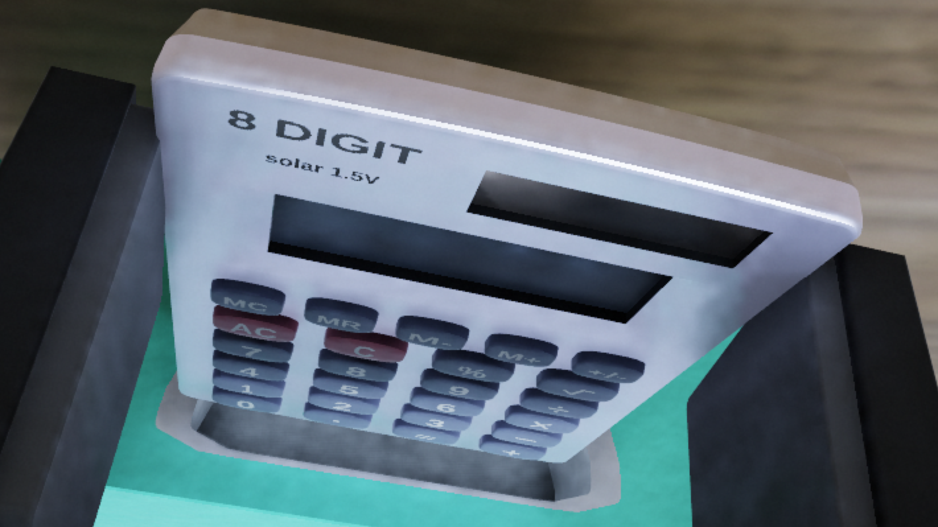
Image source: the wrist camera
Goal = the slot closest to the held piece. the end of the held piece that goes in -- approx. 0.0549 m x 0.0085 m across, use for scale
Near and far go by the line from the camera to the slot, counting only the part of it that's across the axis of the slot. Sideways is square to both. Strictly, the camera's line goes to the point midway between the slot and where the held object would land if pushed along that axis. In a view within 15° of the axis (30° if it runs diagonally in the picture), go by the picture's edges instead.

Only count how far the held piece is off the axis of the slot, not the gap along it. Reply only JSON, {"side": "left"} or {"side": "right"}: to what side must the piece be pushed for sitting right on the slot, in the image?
{"side": "right"}
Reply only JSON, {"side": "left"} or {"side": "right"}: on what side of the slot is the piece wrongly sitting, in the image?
{"side": "left"}
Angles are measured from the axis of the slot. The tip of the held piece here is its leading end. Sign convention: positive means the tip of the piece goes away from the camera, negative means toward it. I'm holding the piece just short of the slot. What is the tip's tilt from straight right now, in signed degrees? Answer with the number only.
3
